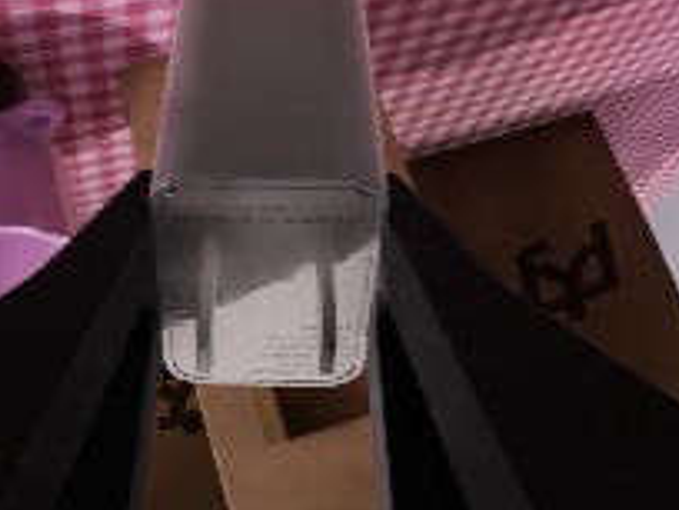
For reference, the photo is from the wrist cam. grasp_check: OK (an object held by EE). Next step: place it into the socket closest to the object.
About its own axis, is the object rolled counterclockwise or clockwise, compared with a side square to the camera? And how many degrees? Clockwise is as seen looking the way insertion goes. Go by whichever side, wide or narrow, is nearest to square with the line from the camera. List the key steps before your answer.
Across its leading end, its midline runs from (188, 262) to (342, 264)
Square to the camera, that would run from (188, 261) to (342, 265)
So it's rolled about 0°
Final answer: 0°
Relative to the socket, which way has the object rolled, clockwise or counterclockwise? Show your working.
Across its leading end, its midline runs from (188, 262) to (342, 264)
Matched to the socket, that would run from (189, 277) to (339, 250)
So it's rolled about 15° clockwise
Final answer: Clockwise
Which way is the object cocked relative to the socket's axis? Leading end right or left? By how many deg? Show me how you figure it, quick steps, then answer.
Leading end at (265, 264)
30 mm back along its center line: (269, 115)
If it were straight, that would be at (217, 213)
The difference has a component of 45.8 px right
At about 7.89 px/mm, that's 45.8 / 7.89 = 5.8 mm
Its back end leans asin(5.8 / 30) = 11° that way, so its leading end points left
Final answer: 11° left
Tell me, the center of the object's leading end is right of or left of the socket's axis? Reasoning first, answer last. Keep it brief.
Leading end at (265, 264), socket at (307, 300)
Gap along the axis ≈ 30.5 mm
Pushed straight in, it lands at (298, 298)
Its miss has a component of 8.9 px left
Scale that way ≈ 5.53 px/mm
Offset = 8.9 / 5.53 = 1.6 mm
Final answer: Left
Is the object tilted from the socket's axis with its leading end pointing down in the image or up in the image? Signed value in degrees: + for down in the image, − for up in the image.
27
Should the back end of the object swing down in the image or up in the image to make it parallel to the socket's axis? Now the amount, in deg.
27° down
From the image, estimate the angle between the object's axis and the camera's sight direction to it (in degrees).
40
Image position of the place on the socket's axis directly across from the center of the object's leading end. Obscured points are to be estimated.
(276, 266)
